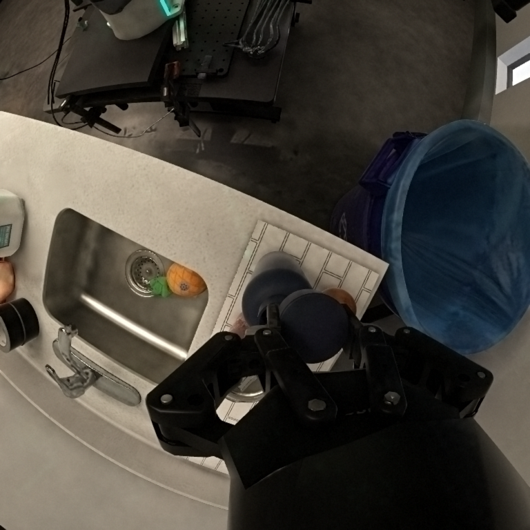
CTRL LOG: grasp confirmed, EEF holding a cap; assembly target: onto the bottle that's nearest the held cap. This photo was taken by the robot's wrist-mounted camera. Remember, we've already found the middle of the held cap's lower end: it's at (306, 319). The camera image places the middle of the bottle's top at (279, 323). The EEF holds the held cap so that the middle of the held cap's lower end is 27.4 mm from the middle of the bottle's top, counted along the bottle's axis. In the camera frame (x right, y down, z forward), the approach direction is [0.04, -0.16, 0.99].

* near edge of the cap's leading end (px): (301, 289)
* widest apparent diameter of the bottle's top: 46 px
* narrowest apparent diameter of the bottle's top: 42 px
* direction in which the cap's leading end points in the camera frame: [0.01, 0.01, 1.00]
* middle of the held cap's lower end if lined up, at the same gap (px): (280, 338)

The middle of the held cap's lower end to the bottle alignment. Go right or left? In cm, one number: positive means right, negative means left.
-1.98

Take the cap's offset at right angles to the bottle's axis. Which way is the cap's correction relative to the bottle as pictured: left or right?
Left

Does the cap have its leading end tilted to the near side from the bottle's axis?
no

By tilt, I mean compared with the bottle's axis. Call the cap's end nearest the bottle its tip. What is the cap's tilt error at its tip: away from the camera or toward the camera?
The tip is off by 9° away from the camera.

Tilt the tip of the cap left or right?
Right

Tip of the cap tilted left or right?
Left

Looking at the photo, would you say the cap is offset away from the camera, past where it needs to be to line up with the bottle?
No
